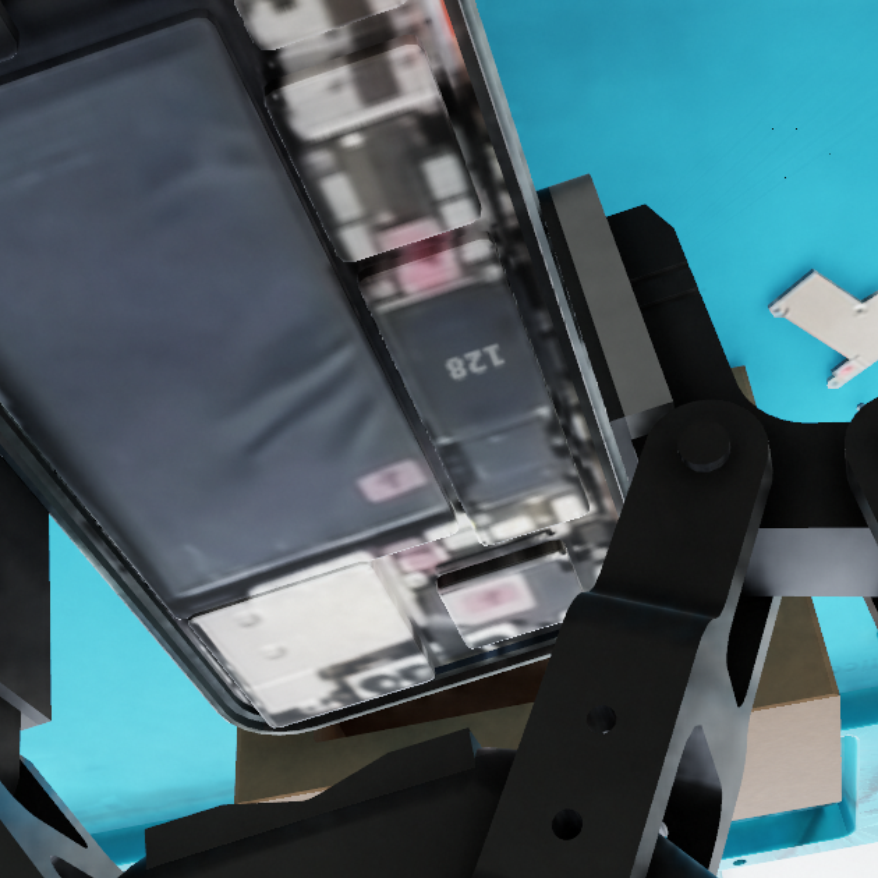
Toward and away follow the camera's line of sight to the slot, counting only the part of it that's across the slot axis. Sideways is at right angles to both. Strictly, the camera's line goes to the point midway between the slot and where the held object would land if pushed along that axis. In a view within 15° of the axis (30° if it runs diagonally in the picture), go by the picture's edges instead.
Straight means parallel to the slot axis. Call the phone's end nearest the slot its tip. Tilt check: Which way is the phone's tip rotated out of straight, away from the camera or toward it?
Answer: The tip is rotated 3.5° toward the camera.
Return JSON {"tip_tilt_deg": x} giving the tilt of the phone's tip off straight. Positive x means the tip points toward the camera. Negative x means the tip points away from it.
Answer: {"tip_tilt_deg": 3.5}
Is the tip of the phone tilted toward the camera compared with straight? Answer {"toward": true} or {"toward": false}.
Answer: {"toward": true}
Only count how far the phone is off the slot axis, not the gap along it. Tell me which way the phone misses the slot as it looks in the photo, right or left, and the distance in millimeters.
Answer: Left, 8.6 millimeters
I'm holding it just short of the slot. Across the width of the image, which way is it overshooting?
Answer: To the left.
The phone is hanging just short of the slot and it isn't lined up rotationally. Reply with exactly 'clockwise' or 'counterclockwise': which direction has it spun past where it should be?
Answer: counterclockwise
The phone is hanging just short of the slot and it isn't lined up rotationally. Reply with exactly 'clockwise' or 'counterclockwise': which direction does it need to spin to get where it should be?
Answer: clockwise
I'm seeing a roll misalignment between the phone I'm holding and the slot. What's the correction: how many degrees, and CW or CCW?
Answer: 5.2° CW
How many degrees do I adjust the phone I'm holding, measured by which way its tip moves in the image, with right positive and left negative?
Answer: -3.4°
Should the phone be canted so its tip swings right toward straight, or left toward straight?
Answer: Left
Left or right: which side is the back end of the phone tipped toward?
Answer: Left
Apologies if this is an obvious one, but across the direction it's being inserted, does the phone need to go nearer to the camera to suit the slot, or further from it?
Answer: further
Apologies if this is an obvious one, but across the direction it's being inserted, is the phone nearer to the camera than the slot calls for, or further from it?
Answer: nearer
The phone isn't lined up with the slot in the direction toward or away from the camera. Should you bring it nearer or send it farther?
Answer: Farther
